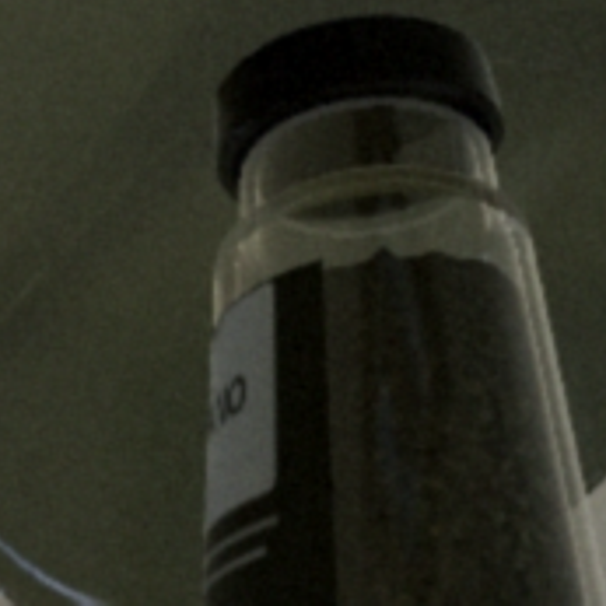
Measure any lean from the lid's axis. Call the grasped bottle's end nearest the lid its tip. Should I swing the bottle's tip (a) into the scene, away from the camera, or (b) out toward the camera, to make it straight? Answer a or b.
b
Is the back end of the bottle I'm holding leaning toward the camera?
Yes.
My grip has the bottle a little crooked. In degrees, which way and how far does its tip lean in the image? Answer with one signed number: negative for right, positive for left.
-3°
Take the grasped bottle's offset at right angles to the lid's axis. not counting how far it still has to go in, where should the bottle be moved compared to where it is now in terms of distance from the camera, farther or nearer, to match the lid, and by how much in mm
farther, 2.4 mm
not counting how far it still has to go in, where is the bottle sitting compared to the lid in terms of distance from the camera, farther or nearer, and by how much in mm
nearer, 2.4 mm
